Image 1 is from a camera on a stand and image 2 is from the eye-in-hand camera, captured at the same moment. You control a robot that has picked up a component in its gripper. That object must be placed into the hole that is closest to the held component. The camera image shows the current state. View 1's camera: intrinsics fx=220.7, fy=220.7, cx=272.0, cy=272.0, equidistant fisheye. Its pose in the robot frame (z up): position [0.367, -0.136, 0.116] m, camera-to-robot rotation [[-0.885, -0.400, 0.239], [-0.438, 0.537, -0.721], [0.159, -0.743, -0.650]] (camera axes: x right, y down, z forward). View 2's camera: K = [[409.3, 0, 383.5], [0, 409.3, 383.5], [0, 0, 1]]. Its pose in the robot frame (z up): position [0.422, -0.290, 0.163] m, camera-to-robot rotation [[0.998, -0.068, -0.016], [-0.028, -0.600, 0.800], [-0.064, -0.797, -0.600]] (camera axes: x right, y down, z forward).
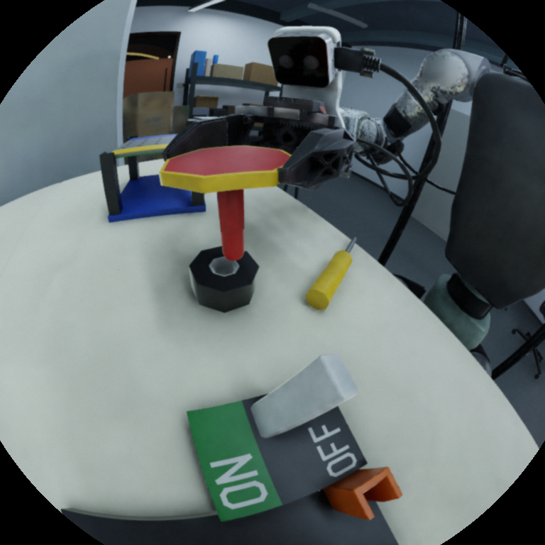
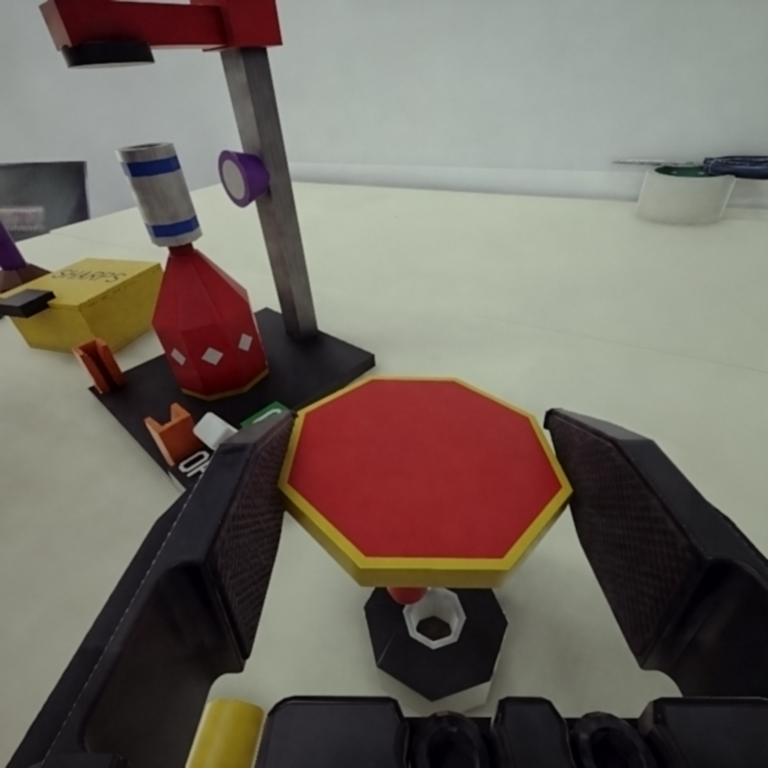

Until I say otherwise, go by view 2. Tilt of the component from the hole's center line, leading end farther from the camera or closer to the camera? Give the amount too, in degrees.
4 degrees closer

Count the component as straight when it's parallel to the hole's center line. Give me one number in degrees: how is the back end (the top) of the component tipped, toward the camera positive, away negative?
-4°

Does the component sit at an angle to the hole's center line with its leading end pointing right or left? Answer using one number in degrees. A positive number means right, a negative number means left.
-5

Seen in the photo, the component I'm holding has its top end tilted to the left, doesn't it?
No

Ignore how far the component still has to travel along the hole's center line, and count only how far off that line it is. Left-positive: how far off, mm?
8.6 mm

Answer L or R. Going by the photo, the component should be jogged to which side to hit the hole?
R

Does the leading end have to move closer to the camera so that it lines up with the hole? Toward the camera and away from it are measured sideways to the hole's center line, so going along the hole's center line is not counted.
yes

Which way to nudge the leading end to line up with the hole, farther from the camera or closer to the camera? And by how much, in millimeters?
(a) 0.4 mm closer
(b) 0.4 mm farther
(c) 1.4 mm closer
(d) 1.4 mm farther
c

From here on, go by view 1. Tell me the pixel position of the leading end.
[233, 255]

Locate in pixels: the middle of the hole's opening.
[224, 265]

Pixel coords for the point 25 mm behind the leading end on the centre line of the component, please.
[231, 218]

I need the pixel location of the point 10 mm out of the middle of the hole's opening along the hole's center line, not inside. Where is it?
[224, 253]

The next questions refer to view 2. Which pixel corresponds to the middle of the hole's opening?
[434, 614]

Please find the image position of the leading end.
[406, 588]

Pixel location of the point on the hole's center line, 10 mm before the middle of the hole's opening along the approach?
[434, 599]

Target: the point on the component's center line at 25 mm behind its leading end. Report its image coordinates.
[411, 537]

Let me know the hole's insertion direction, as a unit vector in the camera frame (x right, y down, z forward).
[0.06, 0.80, 0.60]

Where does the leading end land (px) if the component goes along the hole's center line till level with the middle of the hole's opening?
[408, 608]

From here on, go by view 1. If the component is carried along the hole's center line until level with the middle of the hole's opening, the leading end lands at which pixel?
[232, 272]
